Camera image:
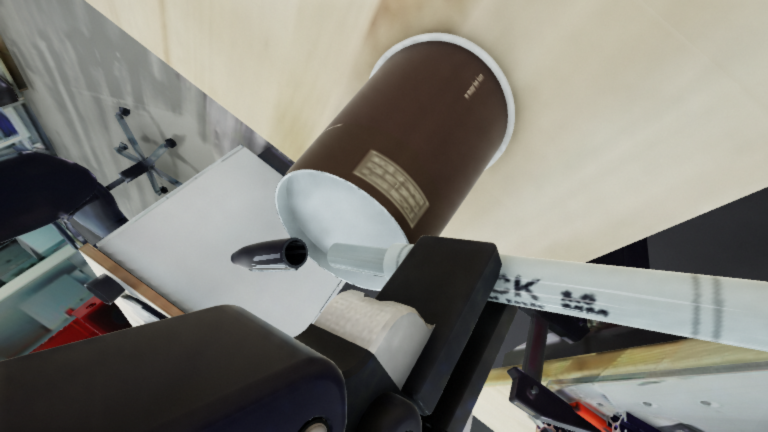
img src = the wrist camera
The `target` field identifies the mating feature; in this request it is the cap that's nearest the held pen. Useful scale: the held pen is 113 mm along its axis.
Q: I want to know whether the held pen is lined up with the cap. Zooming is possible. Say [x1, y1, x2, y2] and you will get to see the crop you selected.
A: [230, 190, 420, 380]
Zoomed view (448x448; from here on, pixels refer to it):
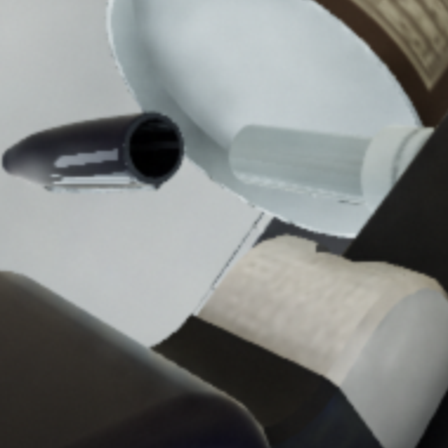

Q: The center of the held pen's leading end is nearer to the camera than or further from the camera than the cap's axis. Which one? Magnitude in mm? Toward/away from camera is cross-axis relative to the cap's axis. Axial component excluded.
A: nearer, 0.6 mm

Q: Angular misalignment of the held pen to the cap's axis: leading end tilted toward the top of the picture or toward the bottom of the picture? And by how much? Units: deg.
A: up, 8.4 degrees

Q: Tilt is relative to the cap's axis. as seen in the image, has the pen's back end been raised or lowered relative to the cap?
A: it's been lowered.

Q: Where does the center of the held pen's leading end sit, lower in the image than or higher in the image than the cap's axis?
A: lower
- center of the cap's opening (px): (155, 148)
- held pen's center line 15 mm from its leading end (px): (325, 163)
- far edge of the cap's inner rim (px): (180, 146)
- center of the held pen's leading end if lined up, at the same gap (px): (254, 139)
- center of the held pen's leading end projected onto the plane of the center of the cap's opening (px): (152, 160)
